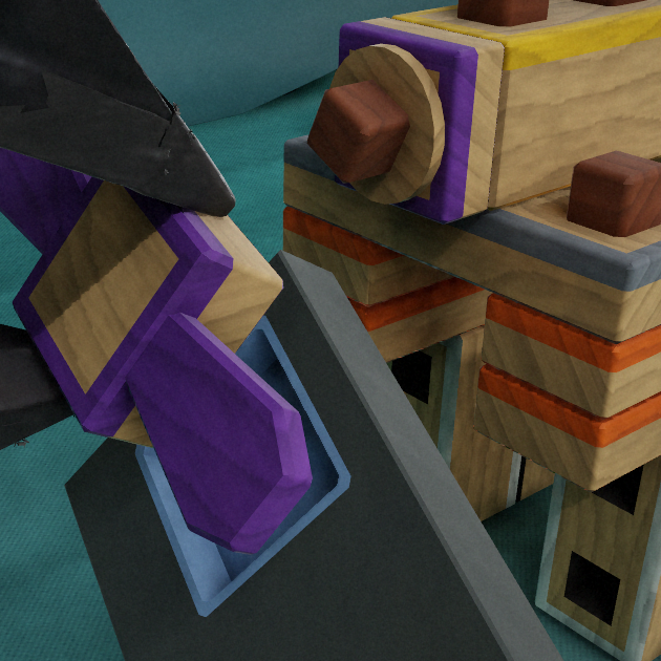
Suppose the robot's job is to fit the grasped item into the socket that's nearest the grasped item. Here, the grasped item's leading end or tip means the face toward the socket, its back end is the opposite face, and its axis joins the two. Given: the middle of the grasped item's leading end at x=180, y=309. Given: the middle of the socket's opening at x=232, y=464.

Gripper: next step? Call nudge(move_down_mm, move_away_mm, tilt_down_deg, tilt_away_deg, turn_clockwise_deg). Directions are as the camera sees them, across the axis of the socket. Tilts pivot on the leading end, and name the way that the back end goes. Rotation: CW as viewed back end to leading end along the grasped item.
nudge(21.0, 4.3, 0, 0, 9)
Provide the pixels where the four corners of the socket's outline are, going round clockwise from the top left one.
x=260, y=324, x=341, y=480, x=204, y=606, x=141, y=450
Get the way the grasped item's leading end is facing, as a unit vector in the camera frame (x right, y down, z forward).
[0.69, 0.20, 0.70]
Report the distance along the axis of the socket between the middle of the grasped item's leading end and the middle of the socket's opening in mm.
24.2 mm
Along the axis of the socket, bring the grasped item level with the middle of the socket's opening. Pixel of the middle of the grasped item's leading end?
x=286, y=348
